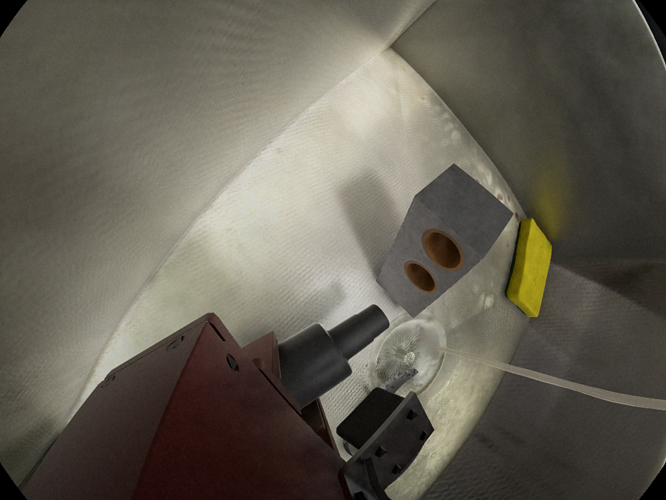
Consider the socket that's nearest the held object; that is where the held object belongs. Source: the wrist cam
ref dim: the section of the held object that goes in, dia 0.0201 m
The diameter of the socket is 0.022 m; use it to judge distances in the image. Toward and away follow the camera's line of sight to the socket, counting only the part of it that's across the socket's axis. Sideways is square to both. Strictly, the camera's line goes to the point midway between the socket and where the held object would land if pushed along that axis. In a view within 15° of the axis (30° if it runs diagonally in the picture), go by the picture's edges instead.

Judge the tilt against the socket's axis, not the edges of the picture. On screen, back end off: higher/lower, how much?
Higher, 8°

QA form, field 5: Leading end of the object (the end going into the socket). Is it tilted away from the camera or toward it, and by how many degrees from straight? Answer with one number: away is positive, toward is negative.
-4°

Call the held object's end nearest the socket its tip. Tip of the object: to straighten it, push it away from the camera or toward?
Away

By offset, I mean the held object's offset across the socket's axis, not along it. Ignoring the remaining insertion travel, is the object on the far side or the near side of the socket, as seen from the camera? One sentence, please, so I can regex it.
It is on the far side.

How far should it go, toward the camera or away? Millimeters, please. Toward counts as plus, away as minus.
+8 mm
